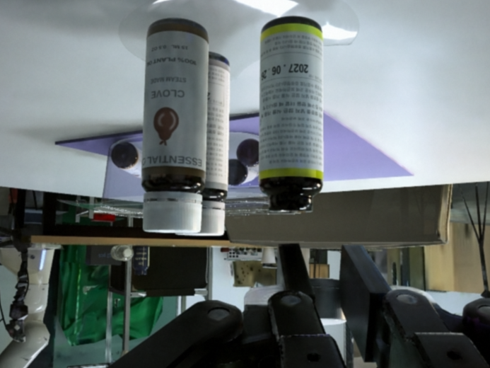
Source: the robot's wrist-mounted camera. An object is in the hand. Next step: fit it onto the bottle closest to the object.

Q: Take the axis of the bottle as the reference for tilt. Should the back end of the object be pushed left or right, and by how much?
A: Left, 2°
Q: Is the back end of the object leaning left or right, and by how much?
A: Right, 2°
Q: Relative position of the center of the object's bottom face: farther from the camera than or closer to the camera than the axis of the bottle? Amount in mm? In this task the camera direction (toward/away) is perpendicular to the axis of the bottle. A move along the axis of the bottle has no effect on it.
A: Can't tell exactly from this view: somewhere between 6.0 mm closer and 12.0 mm farther. I'd look again from closer, or from another side.
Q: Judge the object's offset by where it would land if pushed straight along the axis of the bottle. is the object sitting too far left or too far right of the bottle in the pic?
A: too far right
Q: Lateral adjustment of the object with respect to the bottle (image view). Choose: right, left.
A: Left
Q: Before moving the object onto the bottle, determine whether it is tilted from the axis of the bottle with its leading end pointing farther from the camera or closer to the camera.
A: Farther
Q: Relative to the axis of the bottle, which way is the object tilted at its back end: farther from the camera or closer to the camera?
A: Closer
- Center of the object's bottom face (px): [314, 283]
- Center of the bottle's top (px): [290, 211]
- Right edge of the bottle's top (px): [312, 211]
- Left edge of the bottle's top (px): [268, 211]
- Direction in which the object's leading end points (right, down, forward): [0.00, -0.94, 0.35]
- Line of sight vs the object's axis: 80°
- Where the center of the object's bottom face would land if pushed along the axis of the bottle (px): [314, 211]
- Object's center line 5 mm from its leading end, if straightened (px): [314, 297]
